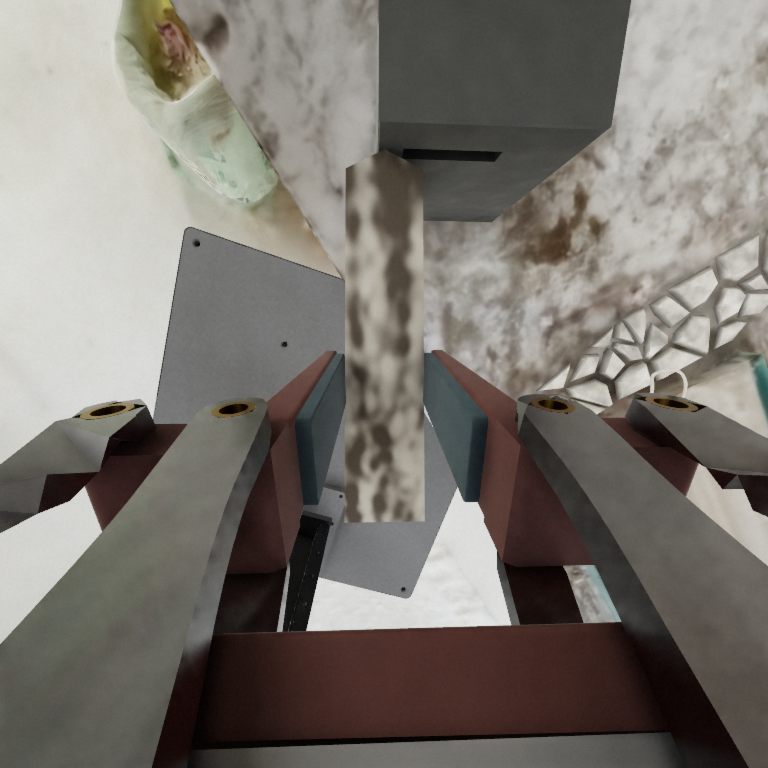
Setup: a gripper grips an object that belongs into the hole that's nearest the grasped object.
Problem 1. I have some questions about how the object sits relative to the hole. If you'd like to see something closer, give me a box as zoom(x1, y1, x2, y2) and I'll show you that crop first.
zoom(130, 40, 550, 460)
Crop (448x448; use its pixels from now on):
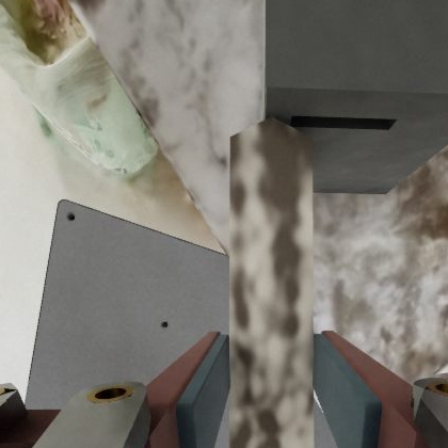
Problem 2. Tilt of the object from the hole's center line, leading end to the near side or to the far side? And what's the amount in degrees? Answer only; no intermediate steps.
5° to the near side
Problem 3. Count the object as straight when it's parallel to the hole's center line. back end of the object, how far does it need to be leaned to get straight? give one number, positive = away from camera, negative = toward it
-5°
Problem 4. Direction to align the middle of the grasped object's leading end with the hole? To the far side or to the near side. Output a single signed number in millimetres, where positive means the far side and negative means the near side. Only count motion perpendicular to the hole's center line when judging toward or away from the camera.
+4.8
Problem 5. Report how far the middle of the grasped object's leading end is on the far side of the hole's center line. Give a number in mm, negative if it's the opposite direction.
-4.8
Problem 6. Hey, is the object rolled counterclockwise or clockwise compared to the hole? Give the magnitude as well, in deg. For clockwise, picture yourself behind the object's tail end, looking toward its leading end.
1° counterclockwise
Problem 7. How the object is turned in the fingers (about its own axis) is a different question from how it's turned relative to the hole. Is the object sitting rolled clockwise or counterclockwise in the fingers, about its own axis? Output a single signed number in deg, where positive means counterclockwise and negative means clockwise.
0
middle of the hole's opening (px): [342, 123]
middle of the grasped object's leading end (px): [271, 117]
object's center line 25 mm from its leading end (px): [271, 213]
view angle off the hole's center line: 65°
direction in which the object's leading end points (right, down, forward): [0.00, -0.95, -0.30]
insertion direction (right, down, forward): [0.01, -0.97, -0.22]
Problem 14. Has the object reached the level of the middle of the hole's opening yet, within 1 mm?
yes
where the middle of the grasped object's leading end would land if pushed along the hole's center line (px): [271, 116]
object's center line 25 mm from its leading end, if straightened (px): [270, 212]
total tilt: 5°
